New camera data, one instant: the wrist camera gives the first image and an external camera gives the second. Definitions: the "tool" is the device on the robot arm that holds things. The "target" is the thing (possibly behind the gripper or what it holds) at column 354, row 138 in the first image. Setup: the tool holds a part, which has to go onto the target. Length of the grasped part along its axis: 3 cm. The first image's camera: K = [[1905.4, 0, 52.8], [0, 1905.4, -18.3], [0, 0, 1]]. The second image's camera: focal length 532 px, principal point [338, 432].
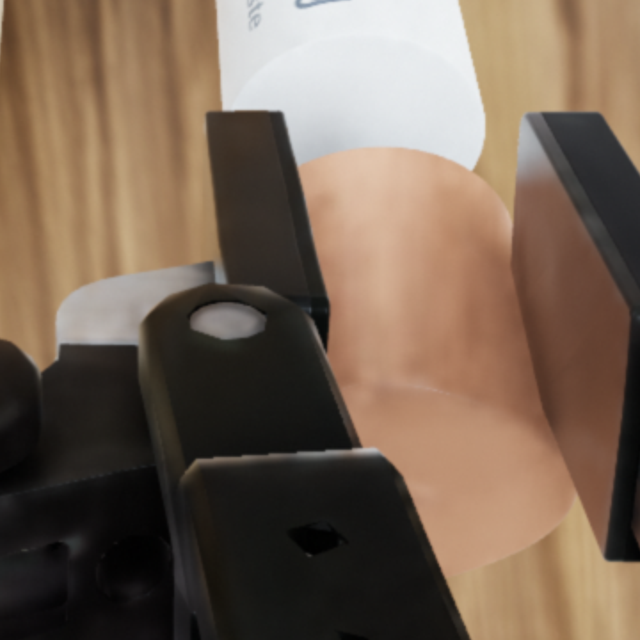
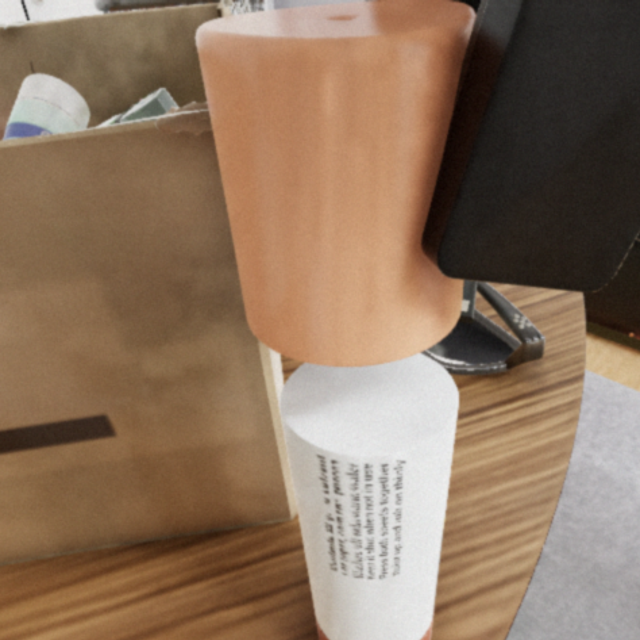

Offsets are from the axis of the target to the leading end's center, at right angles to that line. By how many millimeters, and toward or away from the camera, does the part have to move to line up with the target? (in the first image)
1.9 mm toward the camera.
